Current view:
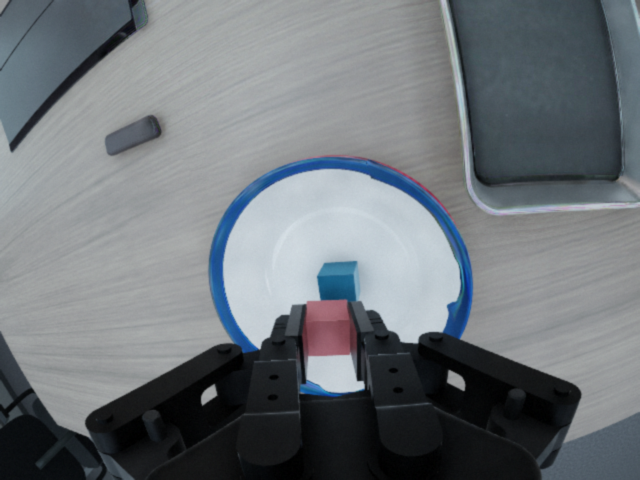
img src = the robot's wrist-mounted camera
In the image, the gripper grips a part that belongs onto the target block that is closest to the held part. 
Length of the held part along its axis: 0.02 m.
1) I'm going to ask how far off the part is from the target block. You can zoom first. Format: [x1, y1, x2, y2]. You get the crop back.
[260, 260, 360, 360]
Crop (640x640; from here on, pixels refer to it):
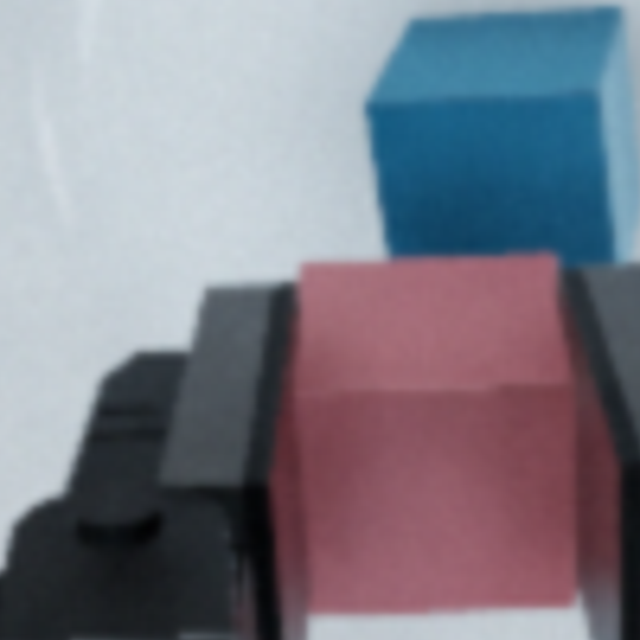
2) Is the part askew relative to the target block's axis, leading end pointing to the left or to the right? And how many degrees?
11° left
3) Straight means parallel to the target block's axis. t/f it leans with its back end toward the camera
true
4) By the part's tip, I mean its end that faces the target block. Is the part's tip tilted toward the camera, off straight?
No.
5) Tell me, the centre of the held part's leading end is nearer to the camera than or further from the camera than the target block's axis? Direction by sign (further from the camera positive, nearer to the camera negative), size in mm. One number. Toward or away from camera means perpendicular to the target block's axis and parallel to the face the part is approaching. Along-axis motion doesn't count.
7.5
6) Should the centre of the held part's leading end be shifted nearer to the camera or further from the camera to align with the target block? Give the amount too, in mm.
7.5 mm nearer
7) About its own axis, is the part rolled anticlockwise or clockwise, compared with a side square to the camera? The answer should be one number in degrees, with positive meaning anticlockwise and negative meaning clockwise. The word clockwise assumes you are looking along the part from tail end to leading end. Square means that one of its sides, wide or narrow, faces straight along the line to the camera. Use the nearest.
-1
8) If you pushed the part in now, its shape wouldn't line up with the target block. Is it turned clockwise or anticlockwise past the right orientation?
It's turned clockwise past it.
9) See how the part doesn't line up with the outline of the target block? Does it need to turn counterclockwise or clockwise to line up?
counterclockwise
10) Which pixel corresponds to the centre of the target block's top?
[493, 205]
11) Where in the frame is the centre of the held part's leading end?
[430, 365]
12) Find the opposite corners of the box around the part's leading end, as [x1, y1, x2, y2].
[297, 250, 557, 471]
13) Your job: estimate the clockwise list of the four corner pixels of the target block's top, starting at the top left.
[360, 101], [600, 89], [622, 306], [392, 313]
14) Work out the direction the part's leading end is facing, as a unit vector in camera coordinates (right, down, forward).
[-0.01, -0.29, 0.96]
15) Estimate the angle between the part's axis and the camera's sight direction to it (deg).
30
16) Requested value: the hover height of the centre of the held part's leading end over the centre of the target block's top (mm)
15.2
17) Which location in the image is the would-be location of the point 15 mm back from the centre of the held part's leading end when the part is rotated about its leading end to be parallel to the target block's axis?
[392, 466]
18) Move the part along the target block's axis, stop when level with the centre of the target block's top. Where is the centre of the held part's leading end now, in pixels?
[463, 276]
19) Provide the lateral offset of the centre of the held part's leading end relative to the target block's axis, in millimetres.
7.5
